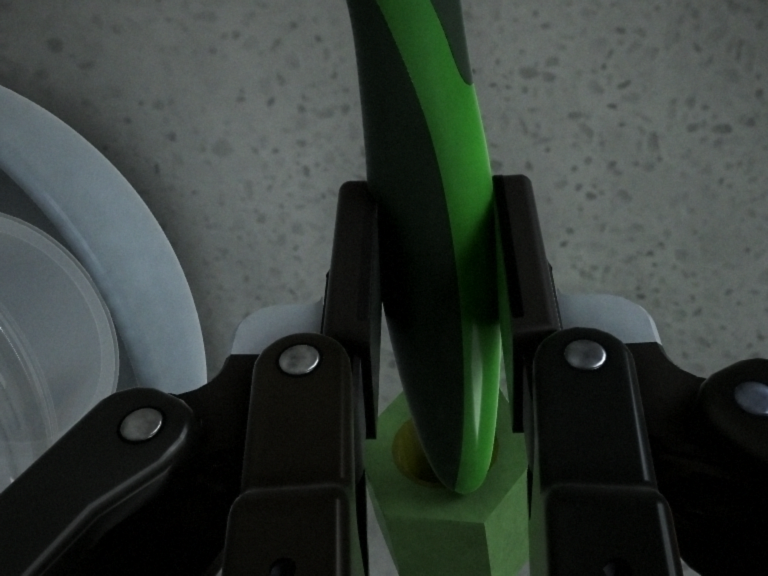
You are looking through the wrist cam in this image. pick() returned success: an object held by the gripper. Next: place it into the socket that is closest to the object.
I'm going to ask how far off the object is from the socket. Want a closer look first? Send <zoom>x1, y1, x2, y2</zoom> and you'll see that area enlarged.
<zoom>210, 106, 680, 576</zoom>
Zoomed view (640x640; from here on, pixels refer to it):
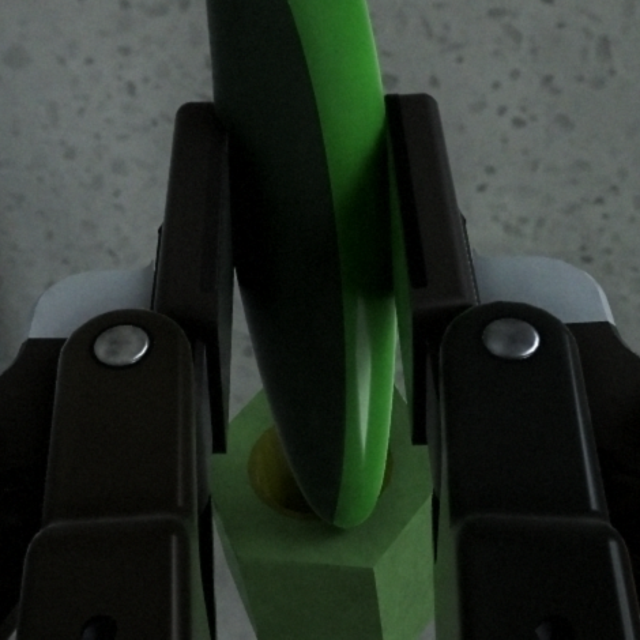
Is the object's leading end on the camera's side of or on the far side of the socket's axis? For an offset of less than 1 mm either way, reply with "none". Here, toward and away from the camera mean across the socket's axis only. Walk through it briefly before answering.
Leading end at (347, 520), socket at (319, 464)
Gap along the axis ≈ 0.5 mm
Pushed straight in, it lands at (348, 522)
Its miss has a component of 61.9 px towards the camera
Scale that way ≈ 5.83 px/mm
Offset = 61.9 / 5.83 = 10.6 mm
Answer: camera's side
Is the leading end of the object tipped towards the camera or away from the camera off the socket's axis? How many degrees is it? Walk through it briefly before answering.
If it were straight, the object would be seen about 33° from end-on
It's seen about 49° from end-on
Its back end leans 49 - 33 = 16° away from the camera, so its leading end points towards the camera
Answer: 16° towards
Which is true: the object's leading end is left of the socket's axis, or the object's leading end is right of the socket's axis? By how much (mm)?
2.7 mm right
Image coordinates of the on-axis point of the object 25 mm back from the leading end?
(328, 374)
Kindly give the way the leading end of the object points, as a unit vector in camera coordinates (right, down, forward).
[0.15, 0.88, 0.45]
